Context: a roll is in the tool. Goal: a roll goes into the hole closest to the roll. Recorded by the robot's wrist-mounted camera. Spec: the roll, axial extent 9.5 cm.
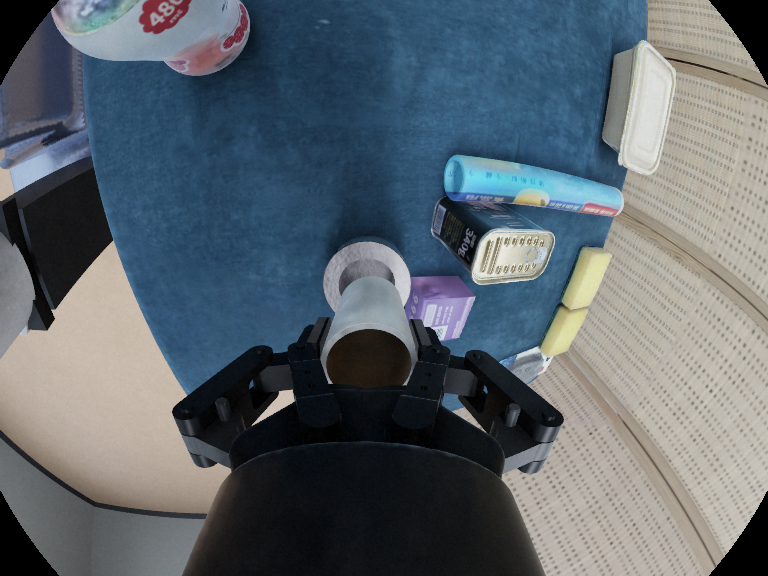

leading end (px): [370, 304]
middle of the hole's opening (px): [366, 285]
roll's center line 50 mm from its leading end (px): [369, 329]
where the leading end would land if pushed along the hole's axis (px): [371, 290]
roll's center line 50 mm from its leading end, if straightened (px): [369, 331]
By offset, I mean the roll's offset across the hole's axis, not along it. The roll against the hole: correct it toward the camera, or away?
toward the camera
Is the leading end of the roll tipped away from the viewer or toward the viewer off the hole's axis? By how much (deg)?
away, 1°
